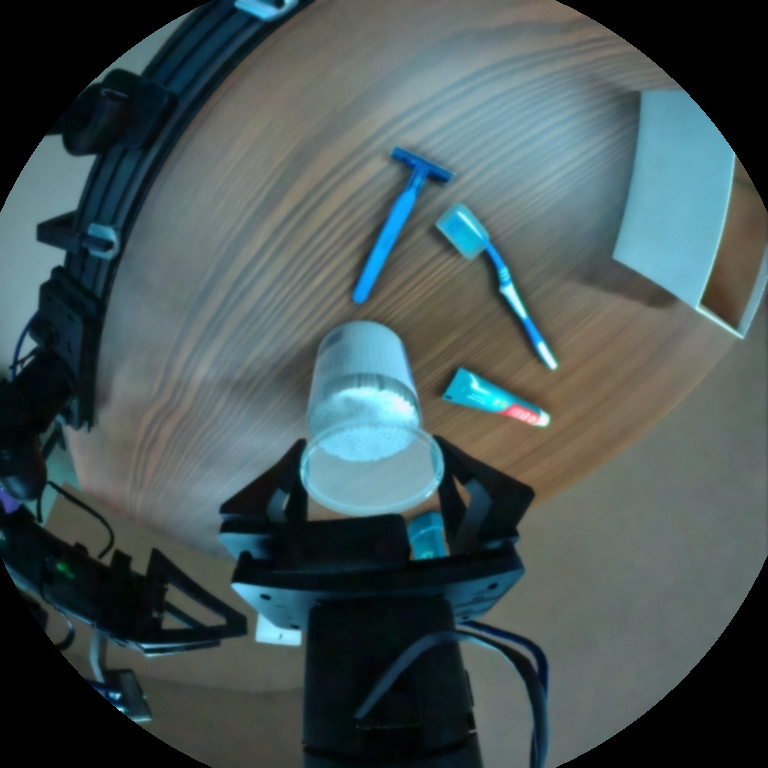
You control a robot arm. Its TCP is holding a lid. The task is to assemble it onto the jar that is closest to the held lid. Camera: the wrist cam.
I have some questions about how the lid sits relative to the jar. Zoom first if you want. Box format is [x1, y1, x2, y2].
[280, 350, 480, 550]
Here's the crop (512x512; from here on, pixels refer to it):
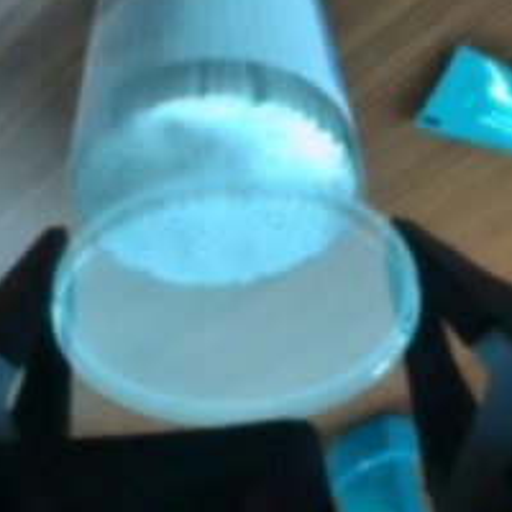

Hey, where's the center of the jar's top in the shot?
(216,204)

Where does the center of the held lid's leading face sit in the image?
(236,311)

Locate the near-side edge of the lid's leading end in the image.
(229,172)

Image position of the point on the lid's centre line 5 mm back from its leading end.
(237,329)

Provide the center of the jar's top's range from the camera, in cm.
18.6 cm

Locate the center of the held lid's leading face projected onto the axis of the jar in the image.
(222,311)

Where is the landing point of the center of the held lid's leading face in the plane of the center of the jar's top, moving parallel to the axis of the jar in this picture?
(228,204)

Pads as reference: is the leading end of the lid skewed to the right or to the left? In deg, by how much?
0°

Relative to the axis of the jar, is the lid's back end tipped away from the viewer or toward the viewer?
toward

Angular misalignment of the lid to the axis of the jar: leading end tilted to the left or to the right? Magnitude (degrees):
right, 1°
